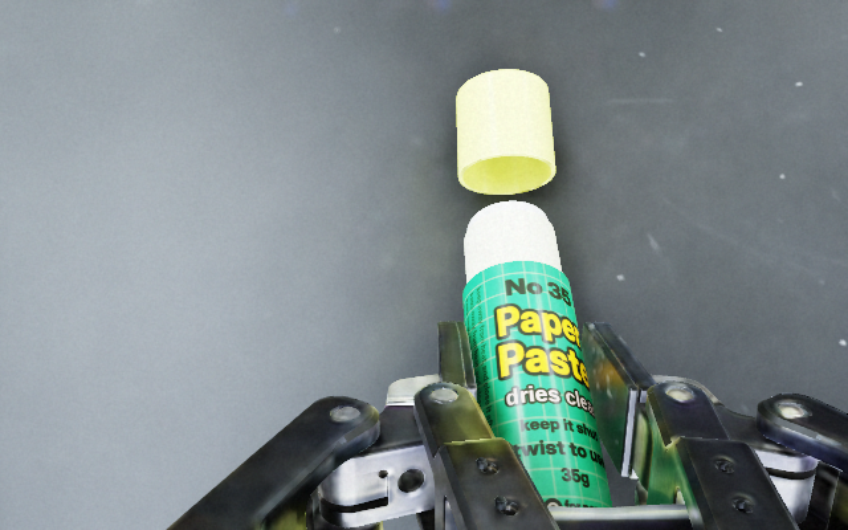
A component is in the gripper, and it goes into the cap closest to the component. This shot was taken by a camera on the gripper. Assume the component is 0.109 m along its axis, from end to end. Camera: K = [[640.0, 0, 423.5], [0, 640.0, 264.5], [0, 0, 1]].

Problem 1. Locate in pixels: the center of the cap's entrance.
[506, 175]
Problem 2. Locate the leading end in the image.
[507, 228]
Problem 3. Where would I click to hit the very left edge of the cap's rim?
[462, 179]
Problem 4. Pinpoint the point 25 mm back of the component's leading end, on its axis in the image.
[516, 294]
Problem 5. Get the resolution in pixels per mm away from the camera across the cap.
1.3
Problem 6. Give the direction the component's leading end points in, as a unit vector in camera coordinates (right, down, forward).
[-0.01, -0.78, 0.62]
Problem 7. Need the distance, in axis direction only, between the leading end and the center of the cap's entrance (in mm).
18.2
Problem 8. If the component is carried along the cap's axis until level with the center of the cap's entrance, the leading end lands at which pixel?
[504, 173]
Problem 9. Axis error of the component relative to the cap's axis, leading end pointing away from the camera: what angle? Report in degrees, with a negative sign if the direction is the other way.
21
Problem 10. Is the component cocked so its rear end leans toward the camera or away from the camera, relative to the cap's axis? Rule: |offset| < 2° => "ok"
toward
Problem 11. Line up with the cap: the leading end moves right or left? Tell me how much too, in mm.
0.6 mm right
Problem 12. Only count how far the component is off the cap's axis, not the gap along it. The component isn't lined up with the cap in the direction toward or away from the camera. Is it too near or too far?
Too near
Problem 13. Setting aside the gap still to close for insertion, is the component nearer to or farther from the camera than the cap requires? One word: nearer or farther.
nearer
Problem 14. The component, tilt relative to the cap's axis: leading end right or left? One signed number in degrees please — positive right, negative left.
-3
